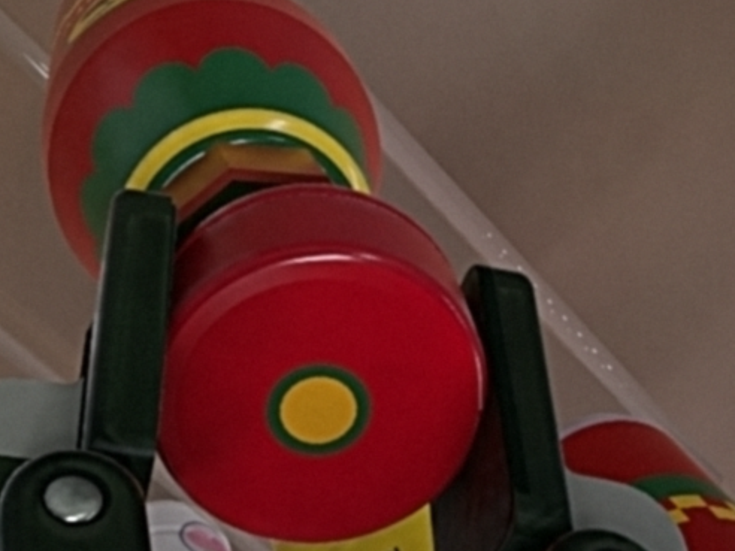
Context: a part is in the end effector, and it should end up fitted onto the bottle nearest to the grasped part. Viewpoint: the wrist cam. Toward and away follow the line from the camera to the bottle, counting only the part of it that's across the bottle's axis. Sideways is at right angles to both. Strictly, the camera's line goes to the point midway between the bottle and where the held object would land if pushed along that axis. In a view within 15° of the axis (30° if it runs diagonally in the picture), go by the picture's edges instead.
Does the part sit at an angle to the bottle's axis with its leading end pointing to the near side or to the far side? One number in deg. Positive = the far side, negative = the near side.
-2

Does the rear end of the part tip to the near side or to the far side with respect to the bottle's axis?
far side

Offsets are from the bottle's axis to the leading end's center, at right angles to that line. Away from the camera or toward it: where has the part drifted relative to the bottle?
Away from it

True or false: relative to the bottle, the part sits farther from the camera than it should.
True

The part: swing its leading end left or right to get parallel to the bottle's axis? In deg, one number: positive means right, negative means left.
-7

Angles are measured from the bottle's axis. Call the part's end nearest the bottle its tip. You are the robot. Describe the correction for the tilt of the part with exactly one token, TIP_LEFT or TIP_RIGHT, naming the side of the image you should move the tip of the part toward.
TIP_LEFT

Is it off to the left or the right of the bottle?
right
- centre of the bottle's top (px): [264, 284]
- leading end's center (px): [305, 328]
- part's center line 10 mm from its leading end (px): [312, 369]
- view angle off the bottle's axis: 21°
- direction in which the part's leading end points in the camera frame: [-0.05, -0.46, 0.88]
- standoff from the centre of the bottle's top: 11.5 mm
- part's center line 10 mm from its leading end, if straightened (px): [321, 362]
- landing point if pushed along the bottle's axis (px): [290, 294]
